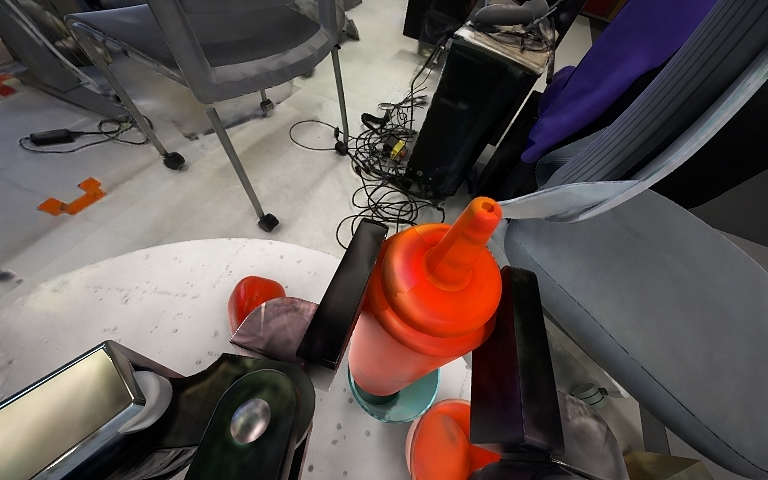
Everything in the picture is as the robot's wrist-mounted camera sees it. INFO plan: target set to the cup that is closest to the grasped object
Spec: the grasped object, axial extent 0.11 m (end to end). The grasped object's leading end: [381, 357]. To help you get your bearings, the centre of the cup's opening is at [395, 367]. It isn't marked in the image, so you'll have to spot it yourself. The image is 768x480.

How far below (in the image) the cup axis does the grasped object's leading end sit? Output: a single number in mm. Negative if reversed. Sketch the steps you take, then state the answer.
Leading end at [381, 357], cup at [395, 367]
Gap along the axis ≈ 2.2 mm
Pushed straight in, it lands at [381, 357]
Its miss has a component of 9.1 px up in the image
Scale that way ≈ 2.13 px/mm
Offset = 9.1 / 2.13 = 4.3 mm
=> -4.3
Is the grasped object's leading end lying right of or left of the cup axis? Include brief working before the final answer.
Leading end at [381, 357], cup at [395, 367]
Gap along the axis ≈ 2.2 mm
Pushed straight in, it lands at [381, 357]
Its miss has a component of 13.9 px left
Scale that way ≈ 1.9 px/mm
Offset = 13.9 / 1.9 = 7.3 mm
=> left
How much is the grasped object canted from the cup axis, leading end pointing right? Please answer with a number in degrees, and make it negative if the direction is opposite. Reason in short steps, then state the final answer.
Leading end at [381, 357]
50 mm back along its center line: [404, 337]
If it were straight, that would be at [402, 336]
The difference has a component of 1.6 px right
At about 2.8 px/mm, that's 1.6 / 2.8 = 0.6 mm
Its tail end leans asin(0.6 / 50) = 1° that way, so its leading end points left
=> -1
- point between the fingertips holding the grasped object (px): [438, 257]
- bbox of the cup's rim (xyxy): [350, 322, 437, 420]
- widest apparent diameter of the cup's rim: 98 px
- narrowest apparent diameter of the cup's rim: 87 px
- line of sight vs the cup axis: 13 degrees
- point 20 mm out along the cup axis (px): [403, 362]
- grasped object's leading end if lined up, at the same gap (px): [395, 366]
